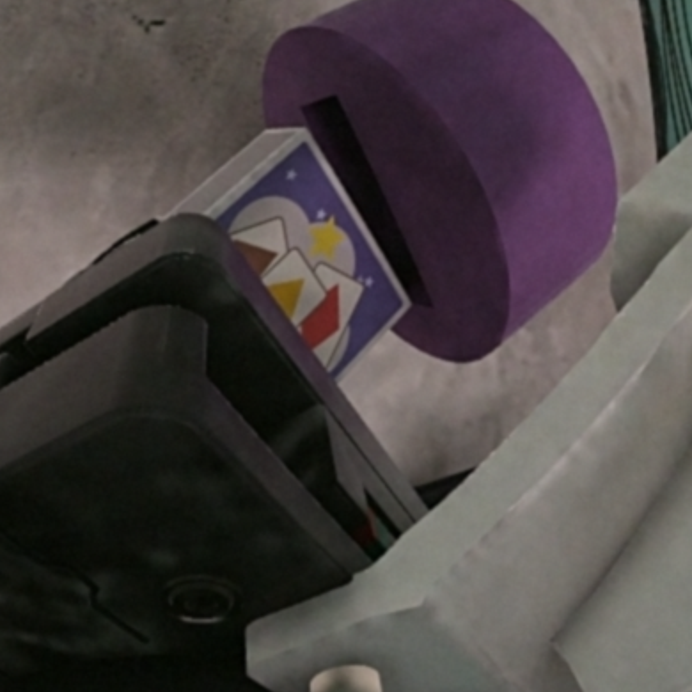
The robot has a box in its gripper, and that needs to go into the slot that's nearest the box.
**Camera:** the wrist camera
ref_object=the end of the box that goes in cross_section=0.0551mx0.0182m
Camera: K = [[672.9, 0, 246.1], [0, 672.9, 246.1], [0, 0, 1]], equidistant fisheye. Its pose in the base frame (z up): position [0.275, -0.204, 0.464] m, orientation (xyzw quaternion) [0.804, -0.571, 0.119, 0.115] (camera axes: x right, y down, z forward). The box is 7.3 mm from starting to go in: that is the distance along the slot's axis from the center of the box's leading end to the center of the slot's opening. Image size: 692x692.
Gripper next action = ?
Swing the box's tail end 11° up in the image, pivoting on its leading end. Roll it 9° counterclockwise, as seen from its tail end. Then slide it straight in.
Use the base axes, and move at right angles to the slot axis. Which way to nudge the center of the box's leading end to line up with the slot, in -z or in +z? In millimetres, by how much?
0.2 mm +z
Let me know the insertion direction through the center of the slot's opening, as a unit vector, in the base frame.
[0.75, -0.66, 0.00]
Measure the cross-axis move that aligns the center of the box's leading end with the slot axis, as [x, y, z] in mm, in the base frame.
[-0.4, -0.4, 0.2]
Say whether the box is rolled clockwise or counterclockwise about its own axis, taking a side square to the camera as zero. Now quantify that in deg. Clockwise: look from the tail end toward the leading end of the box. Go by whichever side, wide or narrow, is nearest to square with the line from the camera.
28° clockwise
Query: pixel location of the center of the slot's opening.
(367, 205)
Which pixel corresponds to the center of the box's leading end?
(343, 217)
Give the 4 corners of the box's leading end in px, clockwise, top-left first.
(267, 127), (307, 125), (414, 303), (371, 291)
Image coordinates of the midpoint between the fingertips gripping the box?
(218, 328)
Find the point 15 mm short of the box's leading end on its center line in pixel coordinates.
(302, 256)
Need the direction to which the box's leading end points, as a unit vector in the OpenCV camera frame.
[0.71, -0.65, 0.29]
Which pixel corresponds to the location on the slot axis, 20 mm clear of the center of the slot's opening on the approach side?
(303, 244)
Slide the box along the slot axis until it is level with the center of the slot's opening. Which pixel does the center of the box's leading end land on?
(366, 203)
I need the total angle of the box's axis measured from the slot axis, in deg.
11
